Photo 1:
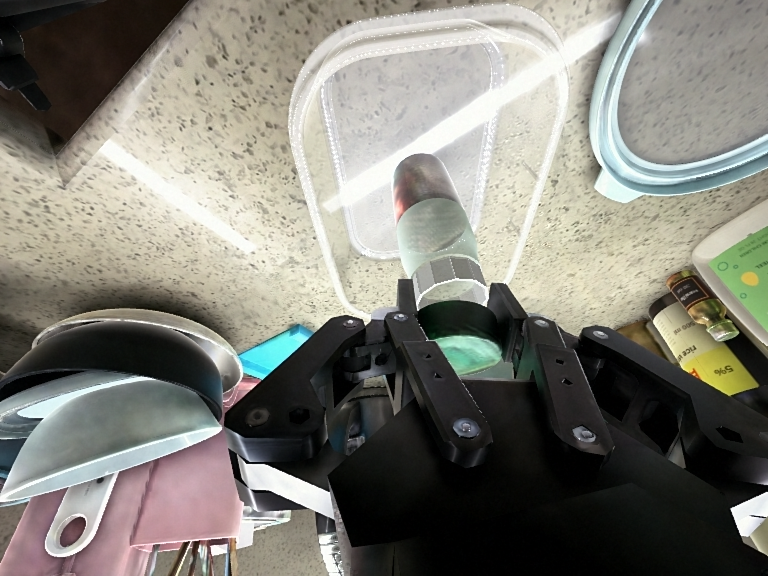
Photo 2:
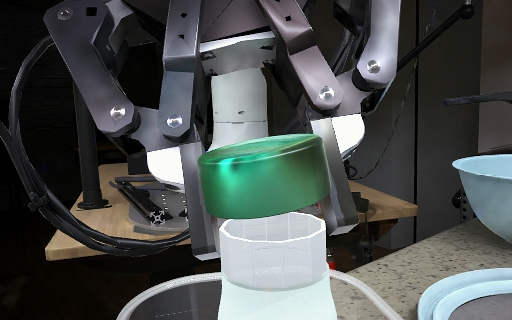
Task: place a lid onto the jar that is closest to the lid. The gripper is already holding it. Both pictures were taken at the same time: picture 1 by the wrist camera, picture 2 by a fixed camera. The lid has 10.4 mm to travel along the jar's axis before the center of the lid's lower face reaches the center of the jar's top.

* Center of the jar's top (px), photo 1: x=451, y=302
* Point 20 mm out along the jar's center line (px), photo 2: x=270, y=166
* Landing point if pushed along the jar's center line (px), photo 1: x=447, y=307
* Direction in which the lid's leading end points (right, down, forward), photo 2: [0.17, 0.97, 0.16]
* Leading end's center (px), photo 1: x=451, y=325
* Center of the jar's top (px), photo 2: x=272, y=225
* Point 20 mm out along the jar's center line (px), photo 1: x=461, y=338
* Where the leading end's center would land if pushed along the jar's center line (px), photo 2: x=269, y=228
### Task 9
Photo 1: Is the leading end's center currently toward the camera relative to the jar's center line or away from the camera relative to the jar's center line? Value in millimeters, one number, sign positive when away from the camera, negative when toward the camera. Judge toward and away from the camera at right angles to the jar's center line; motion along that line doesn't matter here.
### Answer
+3
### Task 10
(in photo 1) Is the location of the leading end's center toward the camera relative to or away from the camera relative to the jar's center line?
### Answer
Away
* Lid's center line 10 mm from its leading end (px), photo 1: x=453, y=343
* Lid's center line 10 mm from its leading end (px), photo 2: x=262, y=168
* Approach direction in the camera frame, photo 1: [-0.10, -0.77, 0.63]
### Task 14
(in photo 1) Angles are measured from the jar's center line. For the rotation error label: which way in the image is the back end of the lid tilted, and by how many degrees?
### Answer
Left, 8°
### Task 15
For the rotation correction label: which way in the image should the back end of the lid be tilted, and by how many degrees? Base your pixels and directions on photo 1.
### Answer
Right, 8°
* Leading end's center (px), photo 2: x=268, y=197
